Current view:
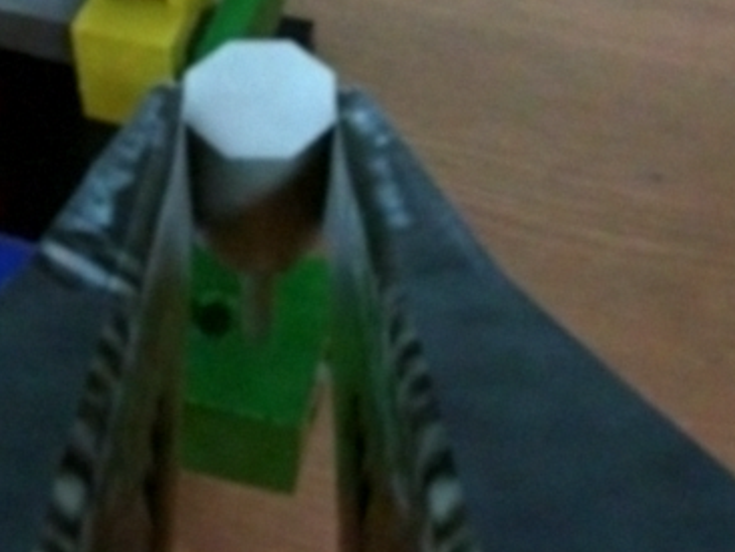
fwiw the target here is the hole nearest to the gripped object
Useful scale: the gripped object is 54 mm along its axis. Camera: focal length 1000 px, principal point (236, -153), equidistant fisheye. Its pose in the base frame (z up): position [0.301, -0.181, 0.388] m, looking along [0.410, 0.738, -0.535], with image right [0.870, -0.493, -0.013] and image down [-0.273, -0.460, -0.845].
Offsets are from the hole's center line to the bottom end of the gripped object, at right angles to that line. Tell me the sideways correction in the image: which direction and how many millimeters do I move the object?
Left, 6 mm

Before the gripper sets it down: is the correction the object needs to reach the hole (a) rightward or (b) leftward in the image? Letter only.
b
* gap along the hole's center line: 3 mm

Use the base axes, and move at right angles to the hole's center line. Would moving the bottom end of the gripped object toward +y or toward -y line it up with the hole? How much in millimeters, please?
+y, 8 mm

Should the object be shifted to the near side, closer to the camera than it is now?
No

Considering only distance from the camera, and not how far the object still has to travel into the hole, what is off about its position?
It is too close to the camera
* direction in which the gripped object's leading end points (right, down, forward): [0.01, 0.80, 0.60]
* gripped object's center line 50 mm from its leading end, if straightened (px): (259, 90)
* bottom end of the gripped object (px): (258, 340)

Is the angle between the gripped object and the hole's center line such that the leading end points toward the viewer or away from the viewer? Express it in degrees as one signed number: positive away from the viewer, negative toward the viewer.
5
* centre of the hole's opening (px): (214, 315)
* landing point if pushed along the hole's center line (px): (258, 352)

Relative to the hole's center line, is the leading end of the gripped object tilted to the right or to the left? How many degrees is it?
0°
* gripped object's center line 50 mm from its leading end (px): (259, 121)

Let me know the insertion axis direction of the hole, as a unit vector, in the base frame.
[0.00, 0.00, -1.00]

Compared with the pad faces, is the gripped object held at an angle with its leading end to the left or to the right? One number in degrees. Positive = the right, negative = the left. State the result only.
0

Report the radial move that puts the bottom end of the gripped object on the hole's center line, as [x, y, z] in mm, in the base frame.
[-2.3, 8.3, 0.0]

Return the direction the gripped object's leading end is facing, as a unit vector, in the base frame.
[0.04, 0.07, -1.00]
